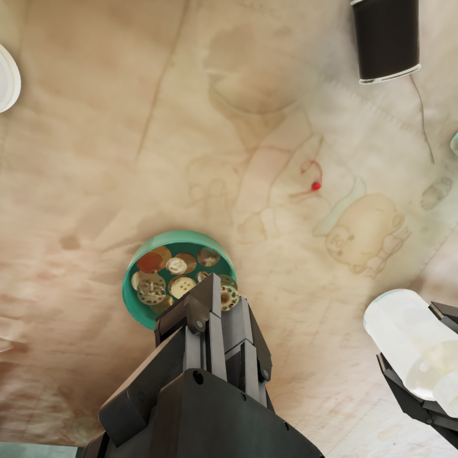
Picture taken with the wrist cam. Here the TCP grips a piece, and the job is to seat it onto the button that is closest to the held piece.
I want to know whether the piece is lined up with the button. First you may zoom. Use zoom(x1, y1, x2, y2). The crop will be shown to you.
zoom(170, 220, 270, 320)
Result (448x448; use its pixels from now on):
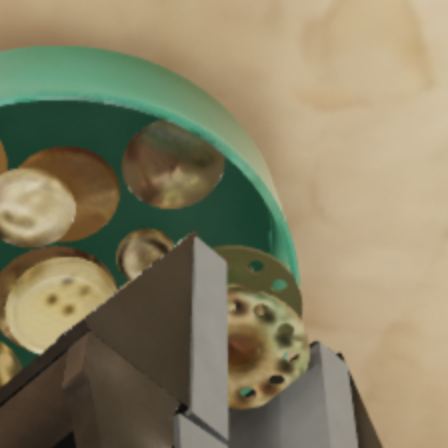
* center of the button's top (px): x=174, y=167
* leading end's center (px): x=233, y=303
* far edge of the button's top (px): x=183, y=210
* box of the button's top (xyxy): [122, 121, 224, 211]
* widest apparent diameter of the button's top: 103 px
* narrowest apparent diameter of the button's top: 89 px
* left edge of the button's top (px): x=122, y=178
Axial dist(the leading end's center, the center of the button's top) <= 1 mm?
no
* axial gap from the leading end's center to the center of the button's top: 40 mm
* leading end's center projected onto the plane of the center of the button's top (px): x=201, y=166
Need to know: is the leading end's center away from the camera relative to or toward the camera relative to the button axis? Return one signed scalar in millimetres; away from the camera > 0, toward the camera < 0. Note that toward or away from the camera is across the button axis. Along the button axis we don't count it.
1
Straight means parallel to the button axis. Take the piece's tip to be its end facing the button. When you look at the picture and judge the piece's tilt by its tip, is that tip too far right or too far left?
The tip is too far right.
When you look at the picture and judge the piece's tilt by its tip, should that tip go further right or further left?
The tip should go further left.
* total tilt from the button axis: 7.4°
